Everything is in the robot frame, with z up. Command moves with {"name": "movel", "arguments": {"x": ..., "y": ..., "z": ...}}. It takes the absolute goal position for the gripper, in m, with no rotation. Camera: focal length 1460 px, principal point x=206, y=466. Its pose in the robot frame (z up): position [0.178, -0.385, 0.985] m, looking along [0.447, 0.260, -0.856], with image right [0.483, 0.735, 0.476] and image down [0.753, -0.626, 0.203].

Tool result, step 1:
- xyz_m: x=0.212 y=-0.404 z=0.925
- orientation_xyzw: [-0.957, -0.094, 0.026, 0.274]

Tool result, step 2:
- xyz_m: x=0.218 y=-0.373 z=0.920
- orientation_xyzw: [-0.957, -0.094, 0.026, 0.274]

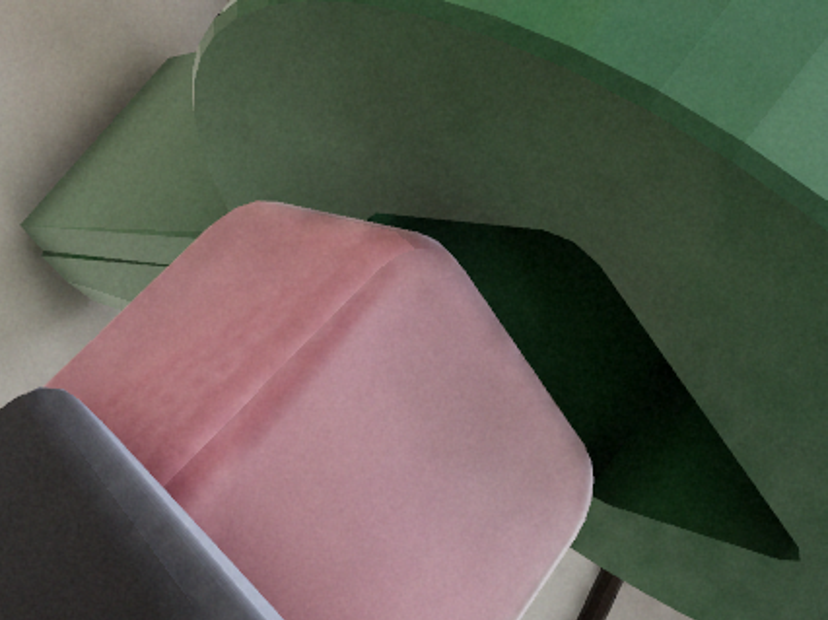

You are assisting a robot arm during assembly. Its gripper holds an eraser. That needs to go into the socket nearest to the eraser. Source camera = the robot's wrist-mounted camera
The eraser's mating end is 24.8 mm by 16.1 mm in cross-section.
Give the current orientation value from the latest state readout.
[-0.957, -0.094, 0.026, 0.274]

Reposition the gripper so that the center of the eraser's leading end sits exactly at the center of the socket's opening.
{"name": "movel", "arguments": {"x": 0.227, "y": -0.368, "z": 0.921}}

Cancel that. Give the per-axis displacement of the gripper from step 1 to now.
x=0.006 y=0.031 z=-0.005
